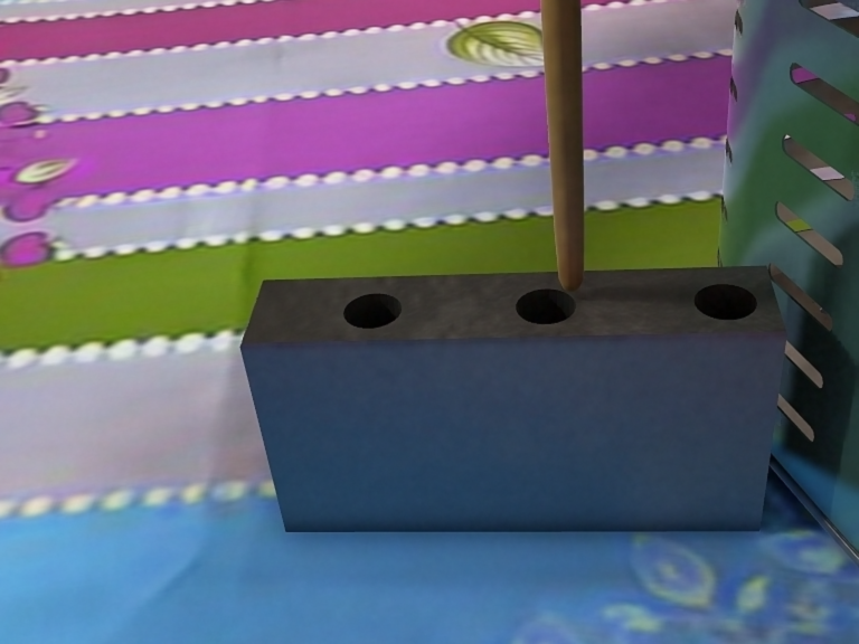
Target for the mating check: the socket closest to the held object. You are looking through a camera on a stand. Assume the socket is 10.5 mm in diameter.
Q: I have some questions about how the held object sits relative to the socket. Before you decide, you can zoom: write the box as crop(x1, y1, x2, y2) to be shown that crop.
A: crop(470, 160, 660, 350)
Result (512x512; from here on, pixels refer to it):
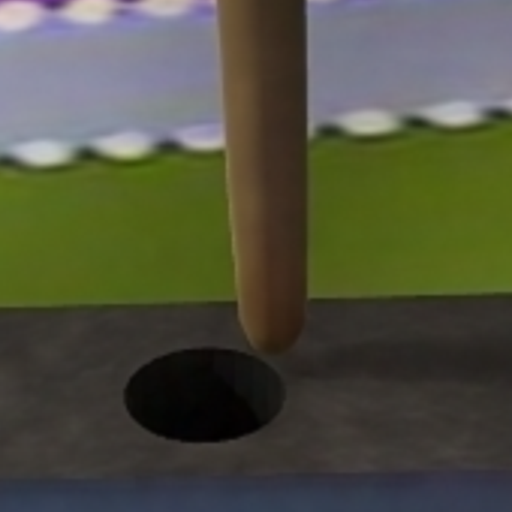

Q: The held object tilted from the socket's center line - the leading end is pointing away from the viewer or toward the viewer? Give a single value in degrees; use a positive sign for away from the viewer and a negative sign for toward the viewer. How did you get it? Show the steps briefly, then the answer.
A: If it were straight, the held object would be seen about 55° from end-on
It's seen about 47° from end-on
Its top leans 55 - 47 = 8° toward the viewer, so its leading end points away from the viewer
Answer: +8

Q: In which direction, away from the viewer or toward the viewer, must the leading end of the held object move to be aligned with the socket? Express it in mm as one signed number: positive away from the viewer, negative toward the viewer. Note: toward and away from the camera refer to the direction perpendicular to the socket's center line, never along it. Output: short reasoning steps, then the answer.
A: Leading end at [274, 343], socket at [204, 394]
Gap along the axis ≈ 1.5 mm
Pushed straight in, it lands at [274, 362]
Its miss has a component of 30.2 px away from the viewer
Scale that way ≈ 8.96 px/mm
Offset = 30.2 / 8.96 = 3.4 mm
Answer: -3.4
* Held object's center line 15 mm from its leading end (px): [269, 166]
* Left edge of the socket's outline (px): [123, 396]
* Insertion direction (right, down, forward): [0.09, 0.80, 0.60]
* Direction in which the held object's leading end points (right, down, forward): [0.11, 0.71, 0.69]
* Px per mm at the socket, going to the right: 15.4
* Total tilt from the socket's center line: 7 degrees
